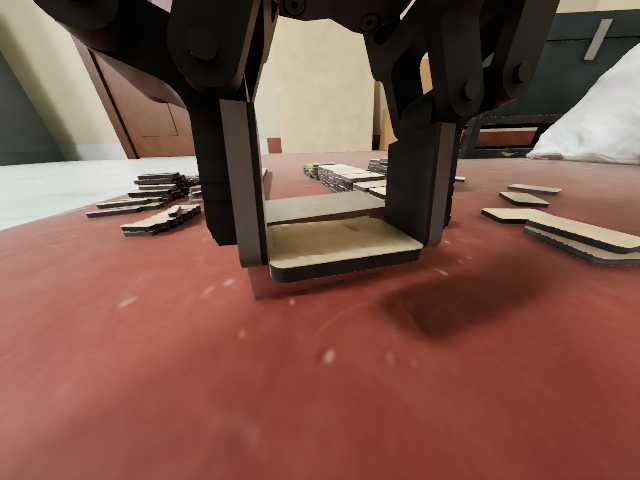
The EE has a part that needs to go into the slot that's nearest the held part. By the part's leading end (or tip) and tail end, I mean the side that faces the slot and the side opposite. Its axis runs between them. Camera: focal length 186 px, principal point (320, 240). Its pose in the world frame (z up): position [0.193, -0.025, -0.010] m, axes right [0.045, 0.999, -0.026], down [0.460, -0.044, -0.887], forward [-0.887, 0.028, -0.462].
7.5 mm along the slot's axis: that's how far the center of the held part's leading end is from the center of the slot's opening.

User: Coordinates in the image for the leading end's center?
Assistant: (325, 226)
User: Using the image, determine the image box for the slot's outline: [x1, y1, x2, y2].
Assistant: [261, 215, 369, 246]
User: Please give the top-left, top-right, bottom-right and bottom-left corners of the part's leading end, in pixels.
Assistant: (267, 225), (375, 217), (373, 227), (268, 237)
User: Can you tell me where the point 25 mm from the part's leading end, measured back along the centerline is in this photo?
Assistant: (354, 257)
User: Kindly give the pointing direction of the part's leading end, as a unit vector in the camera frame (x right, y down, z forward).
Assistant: [-0.31, -0.43, 0.85]
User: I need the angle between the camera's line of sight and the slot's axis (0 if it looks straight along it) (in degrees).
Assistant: 30°
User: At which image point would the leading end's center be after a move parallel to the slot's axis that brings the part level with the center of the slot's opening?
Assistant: (319, 220)
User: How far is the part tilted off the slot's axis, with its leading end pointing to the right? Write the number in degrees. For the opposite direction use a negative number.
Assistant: 0
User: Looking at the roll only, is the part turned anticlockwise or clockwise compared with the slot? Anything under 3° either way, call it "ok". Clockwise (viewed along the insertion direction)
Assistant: clockwise
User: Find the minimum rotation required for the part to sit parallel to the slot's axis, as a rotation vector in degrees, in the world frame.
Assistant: [0, 0, 0]
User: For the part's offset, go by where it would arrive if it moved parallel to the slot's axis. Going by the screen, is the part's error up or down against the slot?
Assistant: The error is up on the screen.
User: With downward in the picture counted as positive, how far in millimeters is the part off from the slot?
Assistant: -5 mm
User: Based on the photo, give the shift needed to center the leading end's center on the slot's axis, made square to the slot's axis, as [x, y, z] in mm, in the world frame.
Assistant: [0.0, -0.1, -4.7]
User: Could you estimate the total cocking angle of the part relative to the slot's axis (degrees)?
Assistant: 0°
